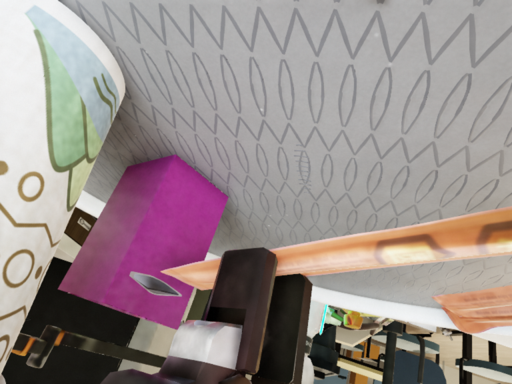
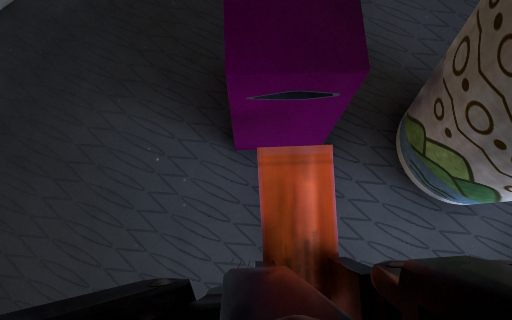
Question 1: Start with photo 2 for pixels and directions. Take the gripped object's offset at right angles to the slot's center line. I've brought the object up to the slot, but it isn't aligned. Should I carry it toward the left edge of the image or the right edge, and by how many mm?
The right edge, 0.7 mm

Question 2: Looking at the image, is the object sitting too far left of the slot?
Yes

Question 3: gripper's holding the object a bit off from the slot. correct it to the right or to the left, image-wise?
to the right

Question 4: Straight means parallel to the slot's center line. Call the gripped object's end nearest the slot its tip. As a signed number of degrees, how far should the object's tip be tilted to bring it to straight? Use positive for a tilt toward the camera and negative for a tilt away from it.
-11.2°

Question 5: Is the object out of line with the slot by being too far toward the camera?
No

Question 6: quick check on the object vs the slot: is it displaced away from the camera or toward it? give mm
away from the camera, 4.6 mm

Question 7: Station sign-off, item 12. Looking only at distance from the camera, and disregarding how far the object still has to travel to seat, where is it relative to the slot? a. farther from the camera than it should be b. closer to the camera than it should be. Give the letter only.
a
